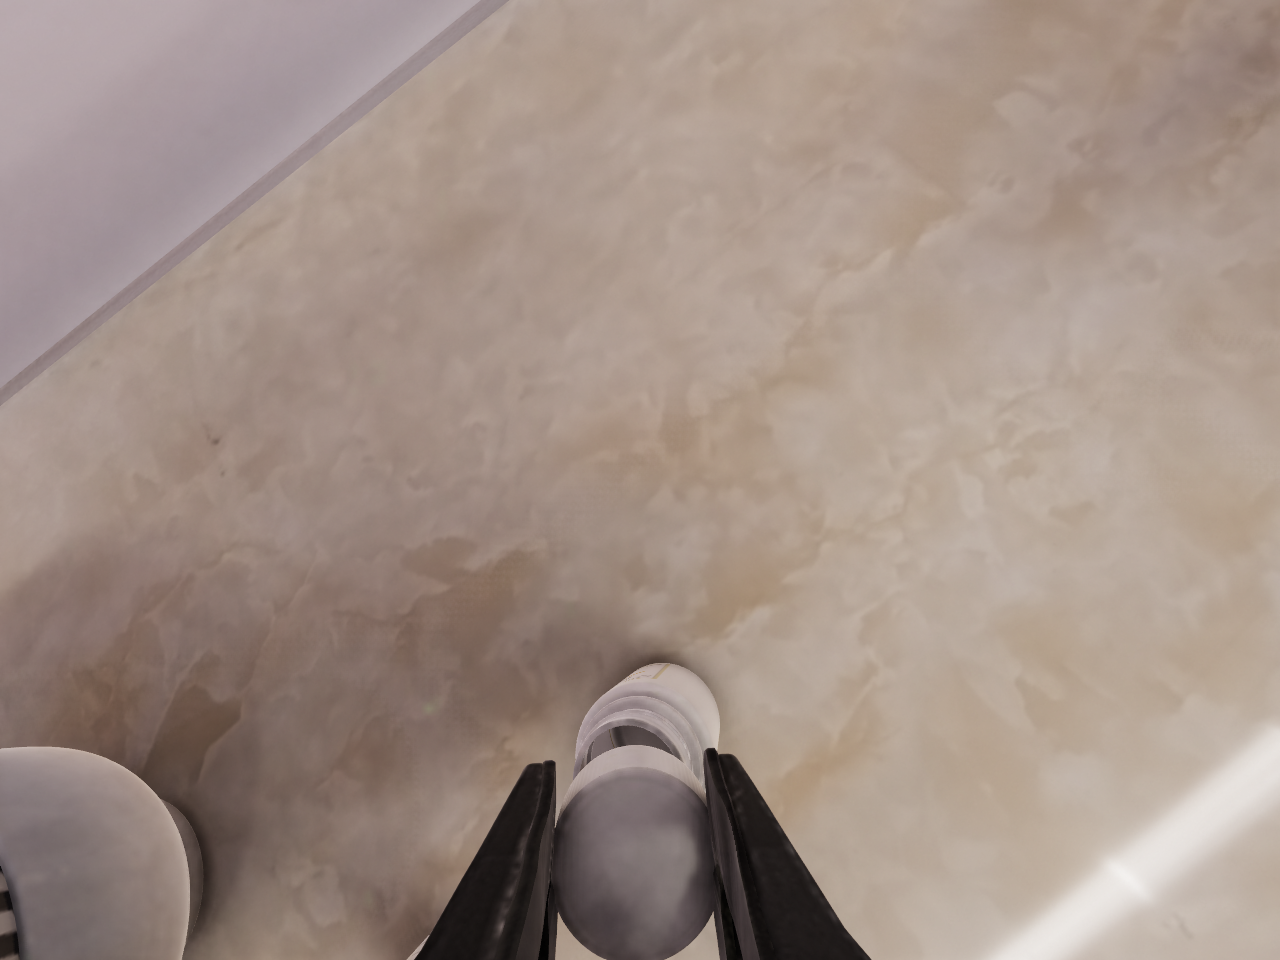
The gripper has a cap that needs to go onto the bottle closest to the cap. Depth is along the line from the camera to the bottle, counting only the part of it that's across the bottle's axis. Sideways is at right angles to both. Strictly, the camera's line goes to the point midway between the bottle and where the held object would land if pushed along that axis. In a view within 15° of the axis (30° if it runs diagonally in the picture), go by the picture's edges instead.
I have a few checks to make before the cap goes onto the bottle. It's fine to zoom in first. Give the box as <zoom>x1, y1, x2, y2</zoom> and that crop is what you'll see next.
<zoom>510, 610, 860, 960</zoom>
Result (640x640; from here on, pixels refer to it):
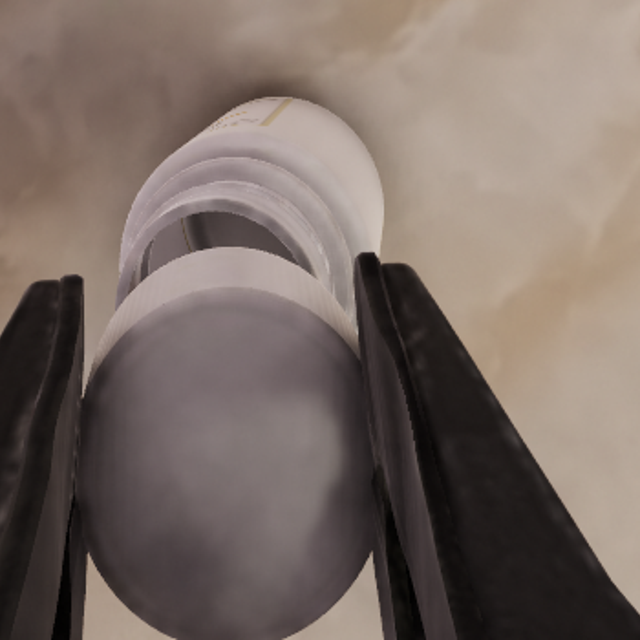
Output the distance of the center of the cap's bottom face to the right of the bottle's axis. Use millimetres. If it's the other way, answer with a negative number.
5.0
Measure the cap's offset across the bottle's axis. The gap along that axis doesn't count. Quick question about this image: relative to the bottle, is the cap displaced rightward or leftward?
It's displaced rightward.
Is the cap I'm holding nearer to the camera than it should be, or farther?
It's farther than it should be.
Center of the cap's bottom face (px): (229, 400)
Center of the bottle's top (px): (217, 315)
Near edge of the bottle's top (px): (267, 214)
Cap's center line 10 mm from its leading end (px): (230, 449)
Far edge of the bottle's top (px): (165, 419)
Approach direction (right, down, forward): [0.18, 0.21, 0.96]
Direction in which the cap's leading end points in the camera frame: [-0.01, 0.21, 0.98]
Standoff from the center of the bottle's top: 10.3 mm
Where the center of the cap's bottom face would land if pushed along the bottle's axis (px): (247, 359)
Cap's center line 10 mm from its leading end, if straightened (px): (209, 447)
